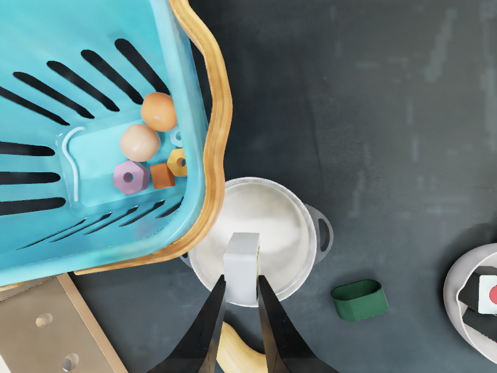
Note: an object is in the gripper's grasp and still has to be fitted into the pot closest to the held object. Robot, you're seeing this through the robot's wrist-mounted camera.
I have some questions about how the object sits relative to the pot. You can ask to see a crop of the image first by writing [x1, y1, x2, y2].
[140, 110, 380, 350]
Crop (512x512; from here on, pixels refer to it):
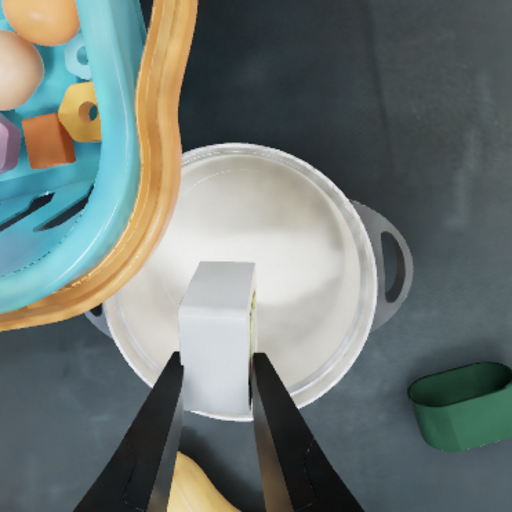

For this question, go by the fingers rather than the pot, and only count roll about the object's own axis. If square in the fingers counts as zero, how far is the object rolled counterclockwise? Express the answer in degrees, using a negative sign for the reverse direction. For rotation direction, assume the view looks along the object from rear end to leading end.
4

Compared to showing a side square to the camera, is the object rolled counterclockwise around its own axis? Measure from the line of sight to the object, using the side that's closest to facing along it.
yes

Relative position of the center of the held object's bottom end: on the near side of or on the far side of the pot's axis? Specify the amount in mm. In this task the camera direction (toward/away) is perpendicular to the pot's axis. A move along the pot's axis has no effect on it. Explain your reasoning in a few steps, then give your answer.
Leading end at (229,303), pot at (234,282)
Gap along the axis ≈ 9.8 mm
Pushed straight in, it lands at (231,295)
Its miss has a component of 12.6 px to the far side
Scale that way ≈ 2.4 px/mm
Offset = 12.6 / 2.4 = 5.2 mm
Answer: far side, 5.2 mm

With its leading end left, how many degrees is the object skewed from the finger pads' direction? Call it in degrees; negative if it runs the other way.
-9

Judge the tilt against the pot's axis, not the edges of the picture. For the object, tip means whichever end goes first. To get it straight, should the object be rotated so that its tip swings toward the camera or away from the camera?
Away from the camera

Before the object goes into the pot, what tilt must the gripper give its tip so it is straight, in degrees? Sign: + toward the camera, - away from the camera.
-11°
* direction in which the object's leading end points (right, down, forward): [0.13, -0.21, 0.97]
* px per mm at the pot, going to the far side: 2.4
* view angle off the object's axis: 31°
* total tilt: 11°
